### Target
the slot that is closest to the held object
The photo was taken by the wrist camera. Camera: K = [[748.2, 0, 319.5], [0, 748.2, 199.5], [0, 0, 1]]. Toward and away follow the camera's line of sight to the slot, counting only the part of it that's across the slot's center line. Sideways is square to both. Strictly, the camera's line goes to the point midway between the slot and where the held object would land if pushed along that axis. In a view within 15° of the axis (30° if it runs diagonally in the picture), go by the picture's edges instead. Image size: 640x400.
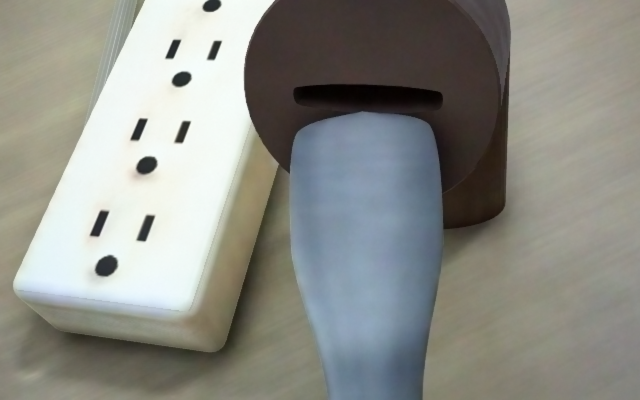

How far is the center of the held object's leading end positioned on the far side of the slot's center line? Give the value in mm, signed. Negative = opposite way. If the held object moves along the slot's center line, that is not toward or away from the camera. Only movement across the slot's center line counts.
1.9
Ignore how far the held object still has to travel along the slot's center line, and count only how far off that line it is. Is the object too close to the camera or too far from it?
Too far
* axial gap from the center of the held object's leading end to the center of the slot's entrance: 2.1 mm
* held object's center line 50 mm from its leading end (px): (366,316)
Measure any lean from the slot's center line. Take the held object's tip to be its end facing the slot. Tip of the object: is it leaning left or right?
Left.
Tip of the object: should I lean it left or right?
Right.
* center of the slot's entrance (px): (366,99)
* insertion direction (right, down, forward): [0.26, -0.52, 0.81]
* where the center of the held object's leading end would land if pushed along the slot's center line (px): (366,110)
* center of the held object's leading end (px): (363,115)
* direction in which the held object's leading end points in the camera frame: [0.04, -0.55, 0.83]
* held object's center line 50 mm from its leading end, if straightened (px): (272,301)
